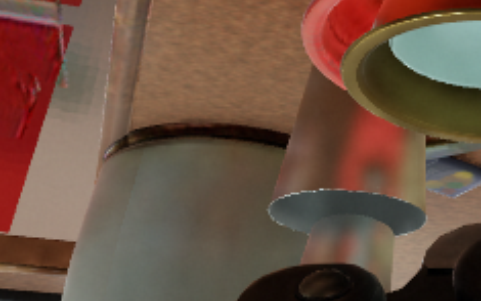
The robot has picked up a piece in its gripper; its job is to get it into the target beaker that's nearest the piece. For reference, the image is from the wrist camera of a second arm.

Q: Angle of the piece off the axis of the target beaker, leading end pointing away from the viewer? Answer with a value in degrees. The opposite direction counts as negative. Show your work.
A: If it were straight, the piece would be seen about 73° from end-on
It's seen about 66° from end-on
Its rear end leans 73 - 66 = 7° toward the viewer, so its leading end points away from the viewer
So: +7

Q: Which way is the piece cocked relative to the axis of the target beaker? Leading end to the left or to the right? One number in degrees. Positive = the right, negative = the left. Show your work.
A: Leading end at (354, 229)
20 mm back along its center line: (349, 256)
If it were straight, that would be at (350, 257)
The difference has a component of 1.5 px to the left
At about 1.45 px/mm, that's 1.5 / 1.45 = 1.0 mm
Its rear end leans asin(1.0 / 20) = 3° that way, so its leading end points to the right
So: +3

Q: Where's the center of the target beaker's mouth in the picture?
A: (348, 215)

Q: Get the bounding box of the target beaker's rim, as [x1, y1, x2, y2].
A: [269, 190, 425, 238]

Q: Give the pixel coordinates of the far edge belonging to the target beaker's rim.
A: (345, 238)

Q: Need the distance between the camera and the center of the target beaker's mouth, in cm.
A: 82.9 cm

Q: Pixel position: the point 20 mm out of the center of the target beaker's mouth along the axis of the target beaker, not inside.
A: (344, 243)

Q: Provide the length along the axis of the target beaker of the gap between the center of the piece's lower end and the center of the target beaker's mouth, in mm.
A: 10.3 mm

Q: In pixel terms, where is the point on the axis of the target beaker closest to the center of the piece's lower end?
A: (346, 229)
